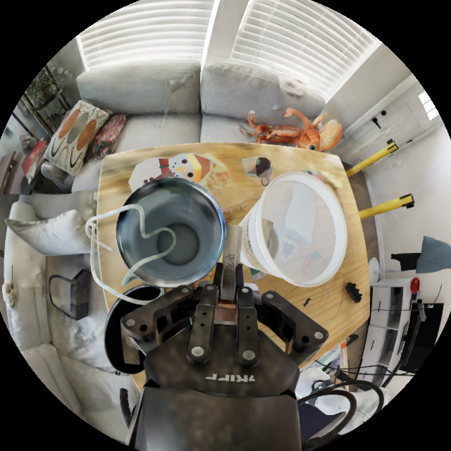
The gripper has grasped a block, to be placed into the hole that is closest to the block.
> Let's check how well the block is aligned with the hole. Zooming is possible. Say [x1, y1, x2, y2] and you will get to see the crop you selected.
[170, 210, 290, 330]
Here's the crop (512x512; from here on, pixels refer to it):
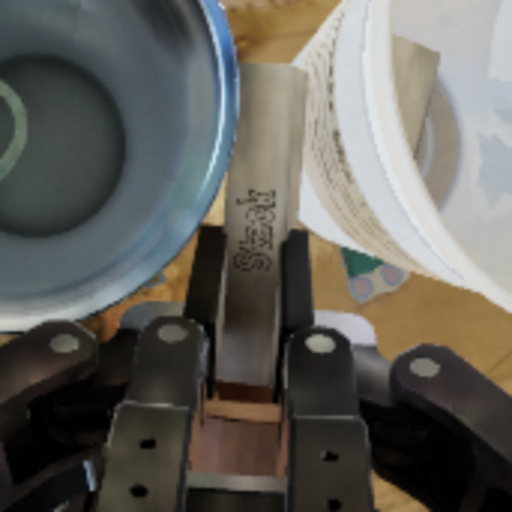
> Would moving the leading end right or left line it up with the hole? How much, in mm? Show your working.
Leading end at (252, 366), hole at (250, 390)
Gap along the axis ≈ 6.2 mm
Pushed straight in, it lands at (249, 390)
Its miss has a component of 0.5 px left
Scale that way ≈ 3.97 px/mm
Offset = 0.5 / 3.97 = 0.1 mm
Answer: Right, 0.1 mm
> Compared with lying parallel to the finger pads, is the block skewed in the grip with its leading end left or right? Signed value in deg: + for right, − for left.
0
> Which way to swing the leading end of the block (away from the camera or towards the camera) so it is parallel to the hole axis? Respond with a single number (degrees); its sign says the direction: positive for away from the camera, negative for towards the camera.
-11
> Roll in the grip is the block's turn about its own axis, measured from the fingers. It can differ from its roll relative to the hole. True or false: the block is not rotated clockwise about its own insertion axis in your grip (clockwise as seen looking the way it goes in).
False
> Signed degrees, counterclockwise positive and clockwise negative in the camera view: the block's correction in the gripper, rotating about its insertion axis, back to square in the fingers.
9°
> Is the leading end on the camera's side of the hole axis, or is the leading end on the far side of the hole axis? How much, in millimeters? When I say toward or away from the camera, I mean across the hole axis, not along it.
Can't tell exactly from this view: probably between 5.0 mm to the camera's side and 11.0 mm to the far side. A closer look or another angle would help.
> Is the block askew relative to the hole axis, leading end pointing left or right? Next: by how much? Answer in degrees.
Right, 2°
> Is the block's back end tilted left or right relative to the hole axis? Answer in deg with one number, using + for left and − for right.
2
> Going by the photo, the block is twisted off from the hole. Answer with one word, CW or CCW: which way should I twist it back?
CCW
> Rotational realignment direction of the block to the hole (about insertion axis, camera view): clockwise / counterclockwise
counterclockwise
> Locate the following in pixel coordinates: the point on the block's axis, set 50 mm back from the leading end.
(266, 171)
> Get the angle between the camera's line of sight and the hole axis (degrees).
78°
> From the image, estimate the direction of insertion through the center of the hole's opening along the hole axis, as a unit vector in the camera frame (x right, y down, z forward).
[-0.11, 0.97, -0.23]
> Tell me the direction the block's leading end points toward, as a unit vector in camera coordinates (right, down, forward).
[-0.07, 1.00, -0.05]
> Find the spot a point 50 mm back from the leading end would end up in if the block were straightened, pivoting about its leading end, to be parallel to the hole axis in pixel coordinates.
(273, 171)
